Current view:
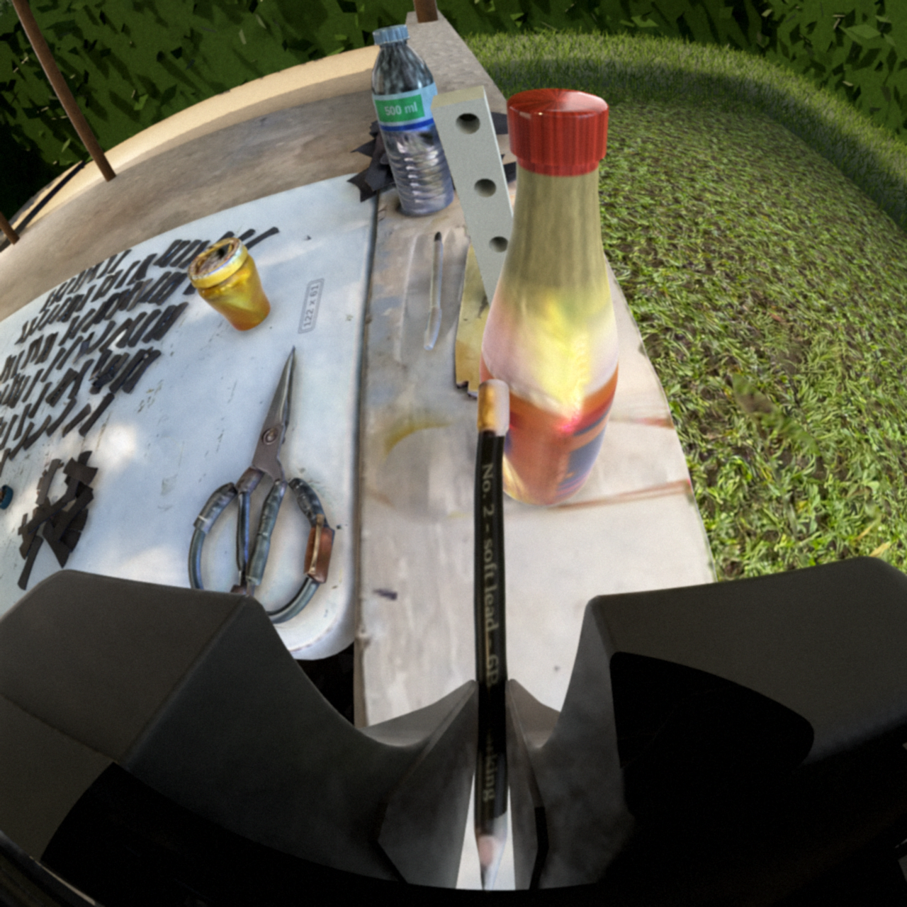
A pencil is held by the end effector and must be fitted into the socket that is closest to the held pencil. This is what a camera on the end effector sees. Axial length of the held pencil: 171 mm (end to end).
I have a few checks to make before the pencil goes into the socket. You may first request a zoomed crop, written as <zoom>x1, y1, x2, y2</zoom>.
<zoom>230, 100, 670, 540</zoom>
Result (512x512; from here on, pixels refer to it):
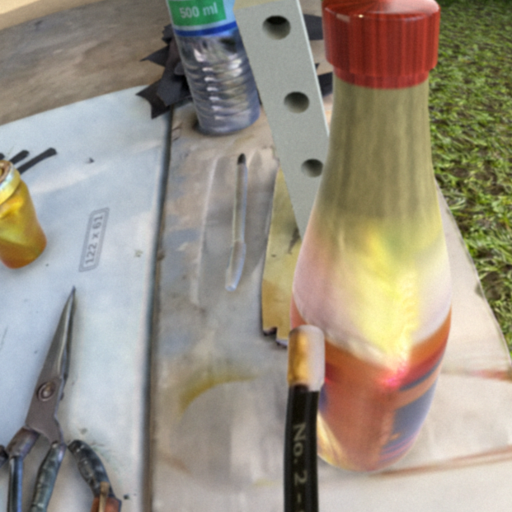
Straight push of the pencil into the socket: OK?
Yes. It's lined up and straight, so guide it straight in.
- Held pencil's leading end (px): (305, 334)
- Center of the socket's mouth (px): (296, 102)
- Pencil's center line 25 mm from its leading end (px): (307, 400)
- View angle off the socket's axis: 27°
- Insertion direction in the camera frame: [0.03, -0.87, 0.48]
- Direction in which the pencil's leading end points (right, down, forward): [0.03, -0.87, 0.50]
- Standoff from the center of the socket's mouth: 160 mm
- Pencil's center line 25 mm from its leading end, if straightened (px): (307, 401)
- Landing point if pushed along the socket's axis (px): (296, 103)
